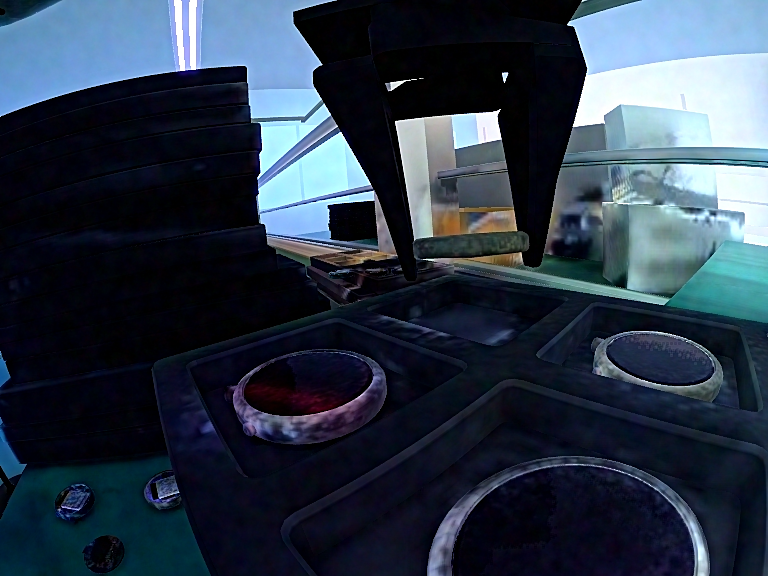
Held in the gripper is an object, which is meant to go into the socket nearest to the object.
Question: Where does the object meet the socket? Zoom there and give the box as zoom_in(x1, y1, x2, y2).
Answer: zoom_in(310, 120, 690, 500)
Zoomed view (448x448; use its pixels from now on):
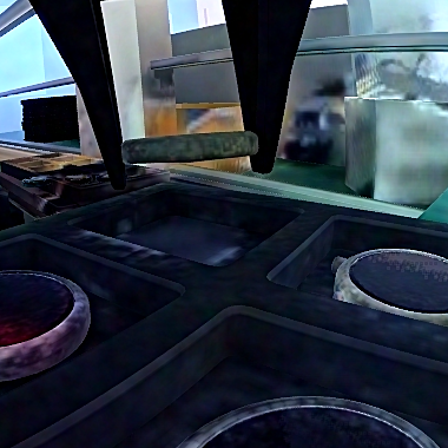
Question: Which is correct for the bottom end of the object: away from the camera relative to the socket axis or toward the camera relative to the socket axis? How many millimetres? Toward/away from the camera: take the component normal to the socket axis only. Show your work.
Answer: Leading end at (190, 160), socket at (189, 216)
Gap along the axis ≈ 20.6 mm
Pushed straight in, it lands at (191, 221)
Its miss has a component of 4.6 px toward the camera
Scale that way ≈ 0.87 px/mm
Offset = 4.6 / 0.87 = 5.3 mm
So: Toward, 5.3 mm
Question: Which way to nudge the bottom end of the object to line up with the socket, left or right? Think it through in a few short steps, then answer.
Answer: Leading end at (190, 160), socket at (189, 216)
Gap along the axis ≈ 20.6 mm
Pushed straight in, it lands at (191, 221)
Its miss has a component of 2.3 px right
Scale that way ≈ 2.87 px/mm
Offset = 2.3 / 2.87 = 0.8 mm
So: Left
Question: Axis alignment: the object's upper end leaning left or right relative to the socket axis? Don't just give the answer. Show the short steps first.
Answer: Leading end at (190, 160)
10 mm back along its center line: (187, 130)
If it were straight, that would be at (189, 130)
The difference has a component of 1.2 px left
At about 3.06 px/mm, that's 1.2 / 3.06 = 0.4 mm
Its upper end leans asin(0.4 / 10) = 2° that way, so its leading end points right
So: Left
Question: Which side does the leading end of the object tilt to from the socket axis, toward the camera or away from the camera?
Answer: Toward
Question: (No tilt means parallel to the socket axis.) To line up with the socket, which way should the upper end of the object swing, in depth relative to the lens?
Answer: Toward the lens
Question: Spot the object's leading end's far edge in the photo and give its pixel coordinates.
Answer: (190, 158)
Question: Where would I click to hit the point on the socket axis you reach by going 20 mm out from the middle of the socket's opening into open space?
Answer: (187, 160)
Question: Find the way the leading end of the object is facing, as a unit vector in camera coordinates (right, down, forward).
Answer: [0.09, 0.99, 0.12]
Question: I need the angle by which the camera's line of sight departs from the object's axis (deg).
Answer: 87 degrees
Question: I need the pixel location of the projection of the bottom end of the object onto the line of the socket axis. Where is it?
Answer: (187, 158)
